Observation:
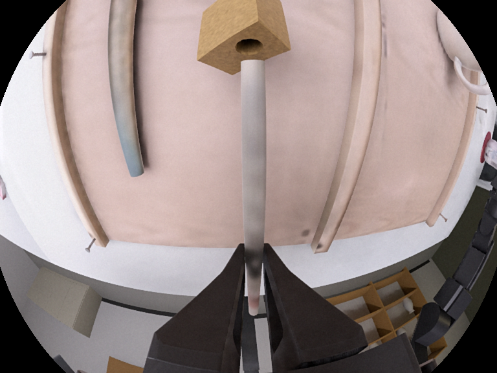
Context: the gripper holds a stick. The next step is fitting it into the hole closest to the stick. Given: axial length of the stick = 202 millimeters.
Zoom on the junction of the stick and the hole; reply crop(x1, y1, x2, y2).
crop(130, 20, 270, 160)
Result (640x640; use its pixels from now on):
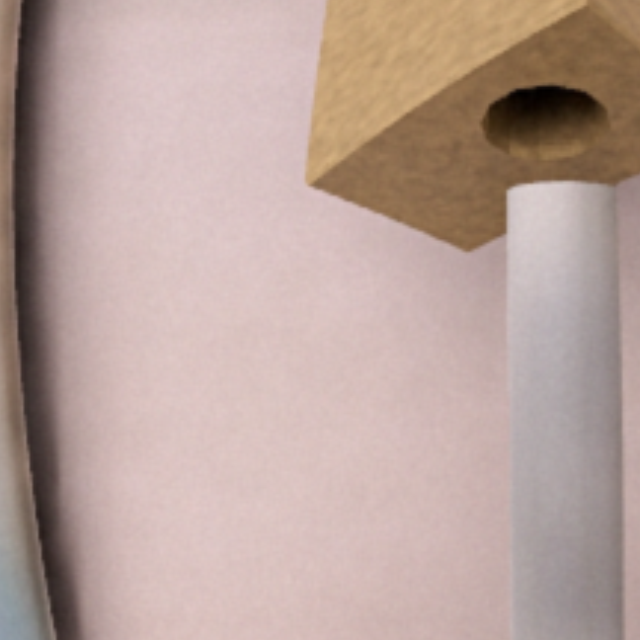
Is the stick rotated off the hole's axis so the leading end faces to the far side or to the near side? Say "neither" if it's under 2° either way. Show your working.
If it were straight, the stick would be seen about 55° from end-on
It's seen about 82° from end-on
Its tail end leans 82 - 55 = 27° to the far side, so its leading end points to the near side
=> Near side
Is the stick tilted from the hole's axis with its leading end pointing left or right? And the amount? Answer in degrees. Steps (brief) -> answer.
Leading end at (562, 189)
30 mm back along its center line: (567, 563)
If it were straight, that would be at (580, 579)
The difference has a component of 11.4 px left
At about 13.71 px/mm, that's 11.4 / 13.71 = 0.8 mm
Its tail end leans asin(0.8 / 30) = 2° that way, so its leading end points right
=> Right, 2°
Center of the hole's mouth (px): (545, 124)
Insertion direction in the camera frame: [-0.03, -1.00, -0.08]
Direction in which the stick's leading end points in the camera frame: [-0.02, -0.85, -0.53]
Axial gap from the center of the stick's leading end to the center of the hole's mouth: 6.7 mm
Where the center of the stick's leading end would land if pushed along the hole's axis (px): (559, 124)
